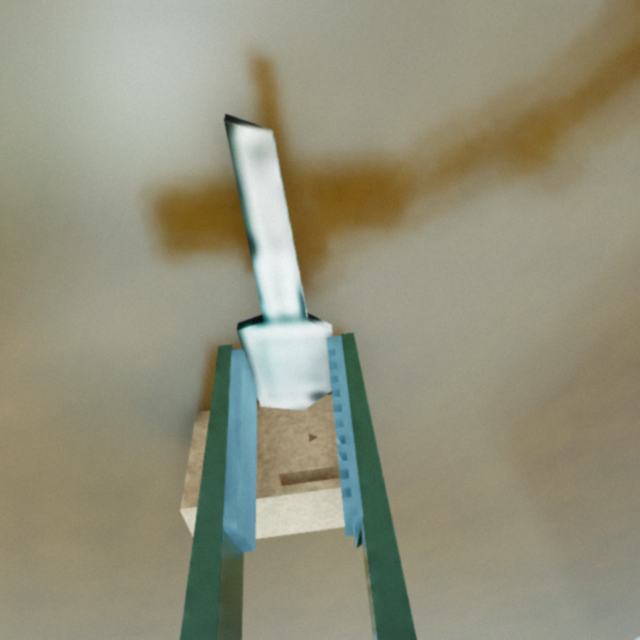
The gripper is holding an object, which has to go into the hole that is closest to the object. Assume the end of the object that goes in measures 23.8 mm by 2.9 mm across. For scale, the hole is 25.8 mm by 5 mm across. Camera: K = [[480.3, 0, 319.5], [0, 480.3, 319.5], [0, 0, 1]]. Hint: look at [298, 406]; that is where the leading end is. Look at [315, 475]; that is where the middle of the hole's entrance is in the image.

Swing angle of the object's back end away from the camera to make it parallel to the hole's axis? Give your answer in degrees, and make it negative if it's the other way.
+8.1
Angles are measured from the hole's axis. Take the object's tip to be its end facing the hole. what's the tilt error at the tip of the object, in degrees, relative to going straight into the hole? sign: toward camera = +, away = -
-8.1°
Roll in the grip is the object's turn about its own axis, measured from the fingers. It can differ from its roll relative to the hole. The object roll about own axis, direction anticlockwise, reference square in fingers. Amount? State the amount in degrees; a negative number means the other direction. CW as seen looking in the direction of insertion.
-1.3
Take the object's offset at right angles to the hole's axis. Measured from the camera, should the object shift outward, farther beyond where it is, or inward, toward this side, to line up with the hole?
Inward
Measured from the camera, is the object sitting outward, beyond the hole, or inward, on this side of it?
Outward
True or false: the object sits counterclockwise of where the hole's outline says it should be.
False.
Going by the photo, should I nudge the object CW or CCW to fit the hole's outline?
Nudge it 3.3° CCW.
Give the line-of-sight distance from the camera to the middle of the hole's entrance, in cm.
17.9 cm
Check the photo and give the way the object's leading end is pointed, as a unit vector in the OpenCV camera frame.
[0.08, 0.71, 0.70]
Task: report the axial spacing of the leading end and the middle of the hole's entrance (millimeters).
32.6 mm
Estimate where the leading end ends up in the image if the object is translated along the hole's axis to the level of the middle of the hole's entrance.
[309, 469]
